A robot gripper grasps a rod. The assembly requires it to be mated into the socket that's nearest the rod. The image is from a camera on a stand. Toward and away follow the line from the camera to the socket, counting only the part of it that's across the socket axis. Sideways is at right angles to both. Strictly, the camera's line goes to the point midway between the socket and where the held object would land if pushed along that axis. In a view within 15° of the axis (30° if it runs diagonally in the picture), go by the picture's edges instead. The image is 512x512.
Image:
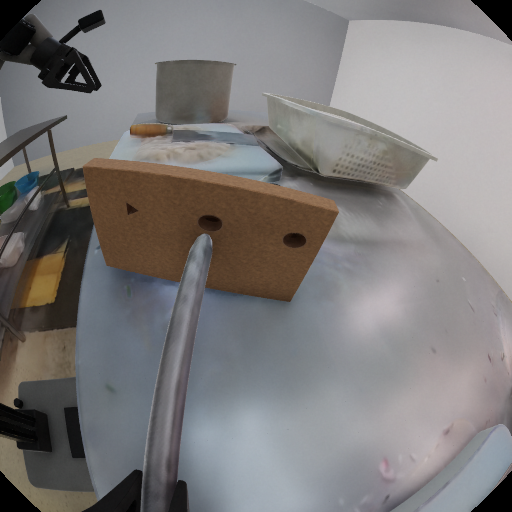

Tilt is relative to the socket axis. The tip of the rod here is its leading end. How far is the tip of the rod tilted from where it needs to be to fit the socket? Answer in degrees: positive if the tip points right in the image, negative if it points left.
-2°

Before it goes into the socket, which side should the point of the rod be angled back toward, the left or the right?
It should be angled back toward the right.

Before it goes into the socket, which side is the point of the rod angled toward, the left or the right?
It's angled toward the left.

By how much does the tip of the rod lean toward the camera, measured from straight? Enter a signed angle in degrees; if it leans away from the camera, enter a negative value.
8°

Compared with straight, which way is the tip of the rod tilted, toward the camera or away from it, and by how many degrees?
Toward the camera, 8°
